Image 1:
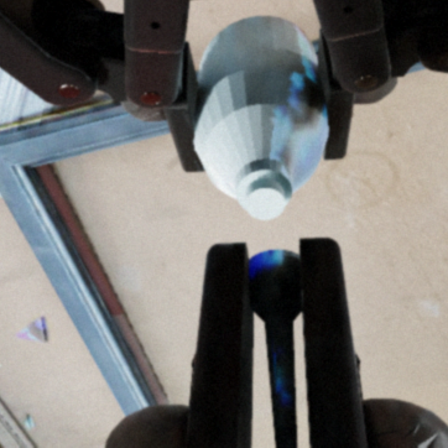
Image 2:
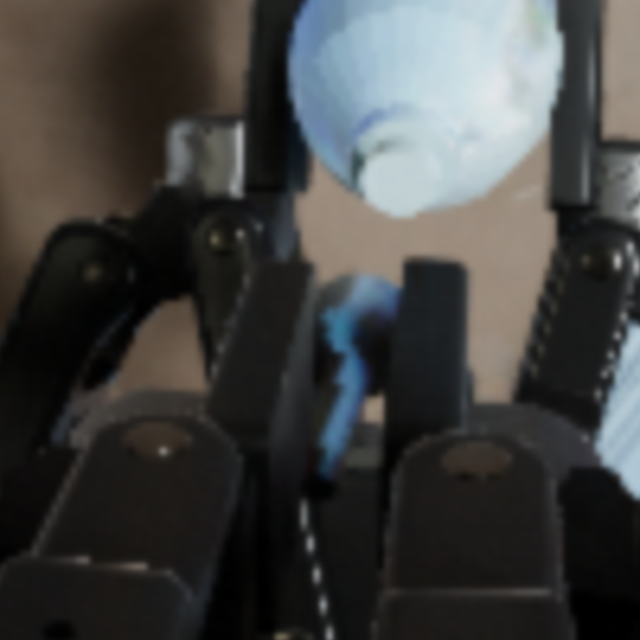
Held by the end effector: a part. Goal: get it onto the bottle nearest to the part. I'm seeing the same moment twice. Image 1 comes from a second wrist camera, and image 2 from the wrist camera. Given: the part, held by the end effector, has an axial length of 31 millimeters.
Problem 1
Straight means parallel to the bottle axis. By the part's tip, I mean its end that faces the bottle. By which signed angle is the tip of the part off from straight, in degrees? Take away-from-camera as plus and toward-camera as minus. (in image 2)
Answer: +8°

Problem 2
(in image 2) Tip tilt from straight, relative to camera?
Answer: 8° away from the camera.

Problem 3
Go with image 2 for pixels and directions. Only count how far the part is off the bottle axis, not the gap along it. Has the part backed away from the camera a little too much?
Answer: Yes

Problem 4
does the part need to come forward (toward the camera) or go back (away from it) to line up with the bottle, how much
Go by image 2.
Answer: forward, 3.9 mm
